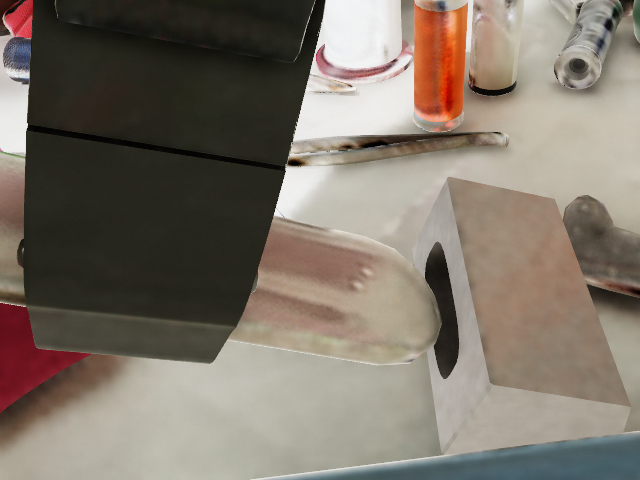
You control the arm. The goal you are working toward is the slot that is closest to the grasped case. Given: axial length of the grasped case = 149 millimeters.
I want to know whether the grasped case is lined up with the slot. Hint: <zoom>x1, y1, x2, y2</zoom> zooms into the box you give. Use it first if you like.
<zoom>230, 140, 520, 430</zoom>
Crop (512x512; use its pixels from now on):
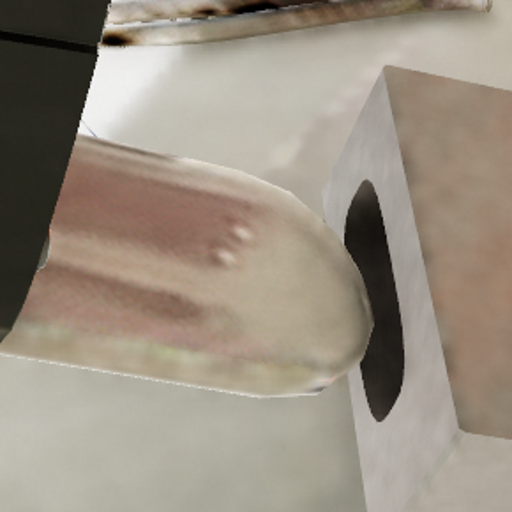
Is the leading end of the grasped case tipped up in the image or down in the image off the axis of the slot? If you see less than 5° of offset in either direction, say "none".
none
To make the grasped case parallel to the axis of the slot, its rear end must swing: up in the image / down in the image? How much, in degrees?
1° down
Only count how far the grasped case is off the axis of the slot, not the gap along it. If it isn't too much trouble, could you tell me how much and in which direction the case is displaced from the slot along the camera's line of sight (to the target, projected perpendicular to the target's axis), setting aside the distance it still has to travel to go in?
1.4 mm toward the camera
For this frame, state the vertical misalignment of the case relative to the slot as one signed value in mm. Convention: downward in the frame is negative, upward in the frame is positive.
-1.1 mm
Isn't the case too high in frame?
No
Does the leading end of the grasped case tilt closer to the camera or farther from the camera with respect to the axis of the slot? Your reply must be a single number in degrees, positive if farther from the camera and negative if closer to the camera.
11
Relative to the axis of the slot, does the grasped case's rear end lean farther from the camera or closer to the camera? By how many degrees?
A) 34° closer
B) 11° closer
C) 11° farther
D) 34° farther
B
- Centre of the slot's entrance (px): (371, 293)
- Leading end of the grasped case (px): (361, 300)
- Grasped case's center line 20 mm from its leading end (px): (222, 272)
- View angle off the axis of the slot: 70°
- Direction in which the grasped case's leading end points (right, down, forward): [0.91, 0.21, 0.36]
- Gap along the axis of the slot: 1.7 mm
